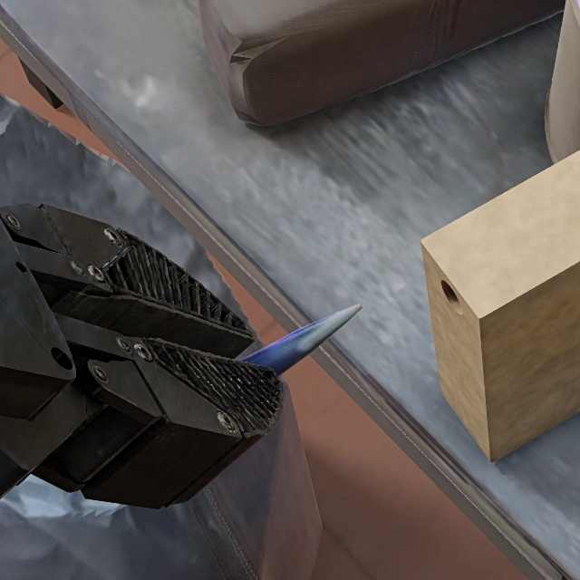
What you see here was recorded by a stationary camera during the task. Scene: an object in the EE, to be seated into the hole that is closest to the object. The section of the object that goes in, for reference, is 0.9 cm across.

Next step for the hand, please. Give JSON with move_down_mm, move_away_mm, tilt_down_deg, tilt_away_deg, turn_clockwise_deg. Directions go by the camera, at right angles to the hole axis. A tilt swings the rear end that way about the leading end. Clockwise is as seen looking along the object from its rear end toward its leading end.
{"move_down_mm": 9.7, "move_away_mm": -2.2, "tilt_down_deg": -2, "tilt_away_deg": -5, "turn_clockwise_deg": 0}
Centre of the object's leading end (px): (361, 305)
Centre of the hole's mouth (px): (451, 297)
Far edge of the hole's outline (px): (447, 299)
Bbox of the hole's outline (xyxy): [441, 279, 462, 314]
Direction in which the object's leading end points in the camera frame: [0.85, -0.53, 0.06]
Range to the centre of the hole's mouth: 40.8 cm
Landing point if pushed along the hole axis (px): (431, 265)
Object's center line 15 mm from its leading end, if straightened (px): (311, 333)
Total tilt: 5 degrees
